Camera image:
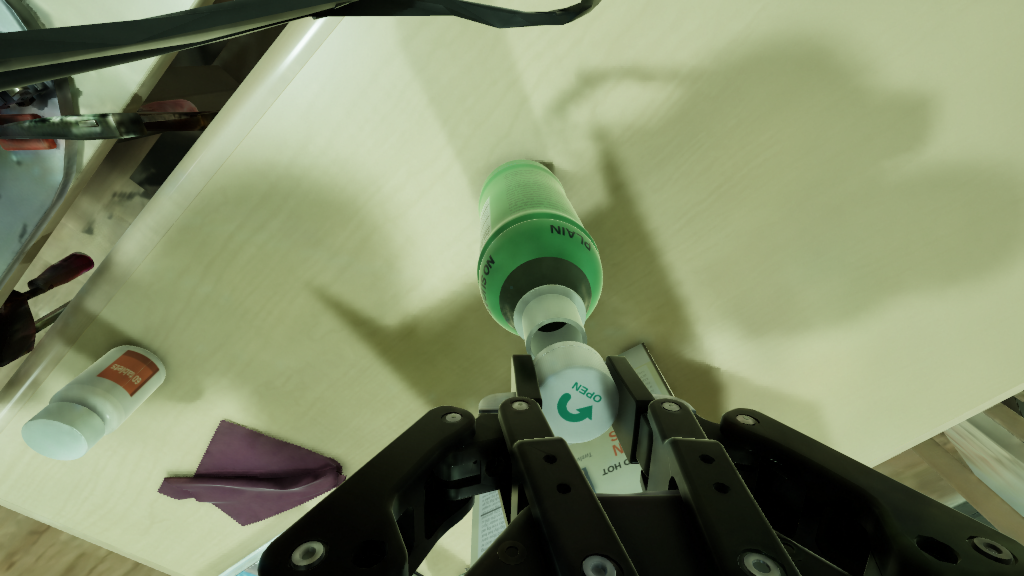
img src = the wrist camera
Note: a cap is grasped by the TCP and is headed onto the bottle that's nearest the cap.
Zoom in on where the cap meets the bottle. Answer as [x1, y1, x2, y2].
[480, 320, 670, 510]
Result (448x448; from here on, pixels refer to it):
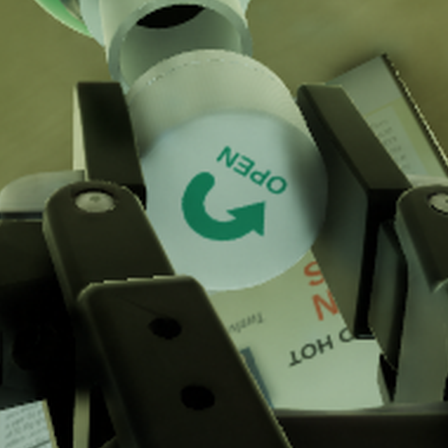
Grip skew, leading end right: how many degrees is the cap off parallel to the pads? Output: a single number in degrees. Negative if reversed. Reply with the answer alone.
0
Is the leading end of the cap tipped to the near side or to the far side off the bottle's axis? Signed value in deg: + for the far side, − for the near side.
12
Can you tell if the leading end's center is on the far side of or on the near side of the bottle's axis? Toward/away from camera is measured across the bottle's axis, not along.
far side
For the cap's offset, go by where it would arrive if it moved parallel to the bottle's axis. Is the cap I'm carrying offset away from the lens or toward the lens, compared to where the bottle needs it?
It's offset away from the lens.
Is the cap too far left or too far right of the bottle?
right
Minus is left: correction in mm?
-0.7 mm
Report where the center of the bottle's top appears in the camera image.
[180, 56]
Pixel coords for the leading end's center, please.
[205, 137]
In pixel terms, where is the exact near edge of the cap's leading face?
[183, 52]
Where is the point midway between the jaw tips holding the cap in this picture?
[204, 137]
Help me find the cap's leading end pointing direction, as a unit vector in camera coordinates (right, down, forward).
[-0.04, -0.26, 0.96]
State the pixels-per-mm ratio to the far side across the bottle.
4.8
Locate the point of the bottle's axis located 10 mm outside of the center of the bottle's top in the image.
[189, 91]
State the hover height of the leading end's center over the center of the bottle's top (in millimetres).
14.3 mm
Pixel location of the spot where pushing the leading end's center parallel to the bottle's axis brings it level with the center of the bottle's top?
[191, 84]
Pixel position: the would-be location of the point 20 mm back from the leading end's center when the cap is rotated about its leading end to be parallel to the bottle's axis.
[228, 226]
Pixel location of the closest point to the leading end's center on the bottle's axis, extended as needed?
[193, 108]
